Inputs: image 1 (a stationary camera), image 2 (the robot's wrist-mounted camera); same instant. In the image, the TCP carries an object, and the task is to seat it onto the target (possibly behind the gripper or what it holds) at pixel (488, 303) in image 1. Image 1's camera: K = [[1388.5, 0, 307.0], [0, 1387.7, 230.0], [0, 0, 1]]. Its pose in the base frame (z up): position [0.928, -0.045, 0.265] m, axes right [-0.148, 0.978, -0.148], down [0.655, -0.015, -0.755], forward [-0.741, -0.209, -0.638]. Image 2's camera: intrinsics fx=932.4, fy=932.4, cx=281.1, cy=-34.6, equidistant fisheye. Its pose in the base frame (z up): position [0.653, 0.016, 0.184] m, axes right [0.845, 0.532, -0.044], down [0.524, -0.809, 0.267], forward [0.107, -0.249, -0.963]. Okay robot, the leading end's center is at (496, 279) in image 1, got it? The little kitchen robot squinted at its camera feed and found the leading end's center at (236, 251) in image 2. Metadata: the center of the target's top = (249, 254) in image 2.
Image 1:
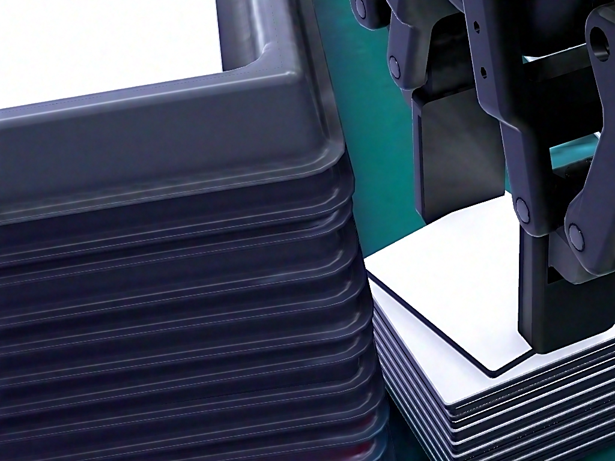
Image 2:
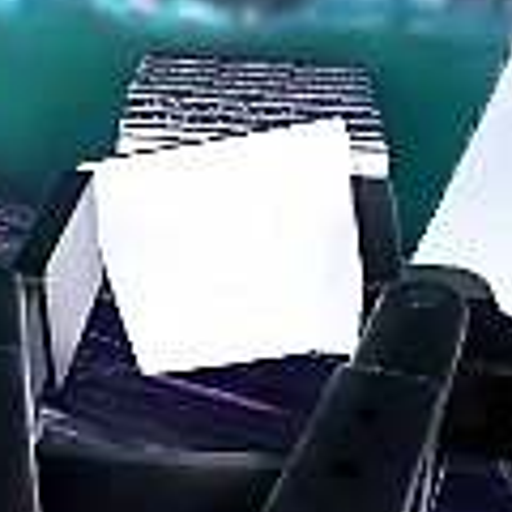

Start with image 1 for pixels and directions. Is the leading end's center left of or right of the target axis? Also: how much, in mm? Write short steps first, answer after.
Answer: Leading end at (496, 279), target at (488, 303)
Gap along the axis ≈ 4.3 mm
Pushed straight on, it lands at (497, 293)
Its miss has a component of 10.0 px right
Scale that way ≈ 4.31 px/mm
Offset = 10.0 / 4.31 = 2.3 mm
Answer: Right, 2.3 mm
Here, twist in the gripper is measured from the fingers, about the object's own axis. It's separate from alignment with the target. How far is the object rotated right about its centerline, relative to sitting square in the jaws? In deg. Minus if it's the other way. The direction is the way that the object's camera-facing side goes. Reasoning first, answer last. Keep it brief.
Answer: Across its leading end, its midline runs from (421, 322) to (567, 239)
Square in the fingers, that would run from (408, 309) to (580, 251)
So it's rolled about 13° right
Answer: 13
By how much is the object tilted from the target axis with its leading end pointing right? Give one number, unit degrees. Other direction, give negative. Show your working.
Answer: Leading end at (496, 279)
10 mm back along its center line: (497, 247)
If it were straight, that would be at (493, 247)
The difference has a component of 3.7 px right
At about 4.42 px/mm, that's 3.7 / 4.42 = 0.8 mm
Its back end leans asin(0.8 / 10) = 5° that way, so its leading end points left
Answer: -5
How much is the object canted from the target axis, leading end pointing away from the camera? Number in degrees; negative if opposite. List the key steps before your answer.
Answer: If it were straight, the object would be seen about 47° from end-on
It's seen about 48° from end-on
Its back end leans 48 - 47 = 1° farther from the camera, so its leading end points closer to the camera
Answer: -1
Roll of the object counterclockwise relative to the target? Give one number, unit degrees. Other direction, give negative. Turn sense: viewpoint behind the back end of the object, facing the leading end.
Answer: 14
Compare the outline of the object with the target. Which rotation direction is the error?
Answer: Counterclockwise
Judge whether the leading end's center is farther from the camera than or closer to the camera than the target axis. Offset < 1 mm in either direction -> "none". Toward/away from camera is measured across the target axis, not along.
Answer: Farther
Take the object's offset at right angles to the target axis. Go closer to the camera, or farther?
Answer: Closer.
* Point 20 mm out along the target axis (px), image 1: (482, 238)
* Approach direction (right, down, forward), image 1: [0.15, 0.76, 0.64]
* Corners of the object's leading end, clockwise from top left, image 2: (75, 160), (344, 110), (390, 330), (142, 369)
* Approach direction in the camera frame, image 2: [0.04, -0.27, 0.96]
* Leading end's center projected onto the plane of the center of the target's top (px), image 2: (238, 238)
